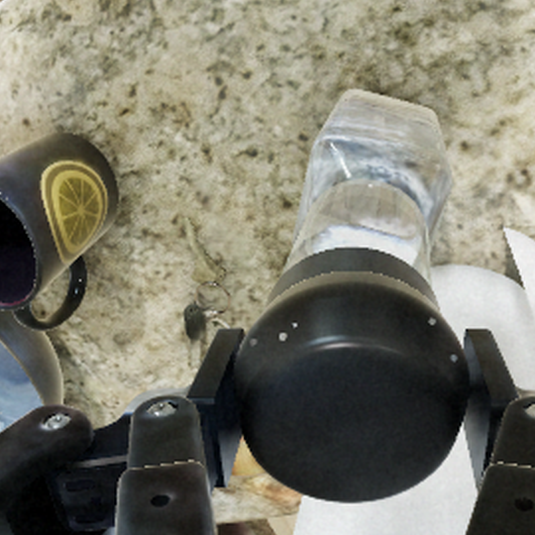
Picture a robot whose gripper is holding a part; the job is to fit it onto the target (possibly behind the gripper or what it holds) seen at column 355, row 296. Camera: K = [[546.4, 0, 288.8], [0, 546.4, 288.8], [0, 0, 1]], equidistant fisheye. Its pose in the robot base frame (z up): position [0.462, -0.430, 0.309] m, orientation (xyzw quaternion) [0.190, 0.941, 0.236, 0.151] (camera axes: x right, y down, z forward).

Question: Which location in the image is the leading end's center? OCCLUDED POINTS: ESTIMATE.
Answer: (352, 329)
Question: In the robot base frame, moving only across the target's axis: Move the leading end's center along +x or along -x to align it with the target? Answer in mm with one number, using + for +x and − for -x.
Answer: 0.5
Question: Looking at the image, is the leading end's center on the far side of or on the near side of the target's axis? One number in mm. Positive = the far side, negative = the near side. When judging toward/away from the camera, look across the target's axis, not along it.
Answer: 0.3
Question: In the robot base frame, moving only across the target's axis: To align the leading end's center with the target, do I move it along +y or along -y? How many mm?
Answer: -y, 0.7 mm
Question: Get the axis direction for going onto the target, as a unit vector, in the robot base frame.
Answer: [0.00, 0.00, -1.00]
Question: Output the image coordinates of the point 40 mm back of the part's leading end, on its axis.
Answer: (349, 429)
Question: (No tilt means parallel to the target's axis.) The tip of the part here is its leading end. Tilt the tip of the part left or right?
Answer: Right
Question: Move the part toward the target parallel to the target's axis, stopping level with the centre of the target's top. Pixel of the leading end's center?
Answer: (357, 297)
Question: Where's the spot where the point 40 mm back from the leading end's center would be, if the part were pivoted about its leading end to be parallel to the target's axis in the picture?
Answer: (331, 437)
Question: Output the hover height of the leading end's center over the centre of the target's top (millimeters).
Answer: 16.4 mm
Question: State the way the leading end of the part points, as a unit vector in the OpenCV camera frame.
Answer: [0.11, -0.44, 0.89]
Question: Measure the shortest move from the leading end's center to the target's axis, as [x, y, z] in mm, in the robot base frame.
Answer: [0.5, -0.7, 0.0]
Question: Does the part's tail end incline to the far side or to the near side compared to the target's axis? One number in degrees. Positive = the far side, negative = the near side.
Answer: -5
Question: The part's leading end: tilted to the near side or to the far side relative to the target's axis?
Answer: Far side
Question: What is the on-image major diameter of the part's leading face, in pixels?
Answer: 178 px
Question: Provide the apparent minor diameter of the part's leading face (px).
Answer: 154 px
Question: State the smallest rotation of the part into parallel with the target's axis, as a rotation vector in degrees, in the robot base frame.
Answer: [-2, 6, 0]
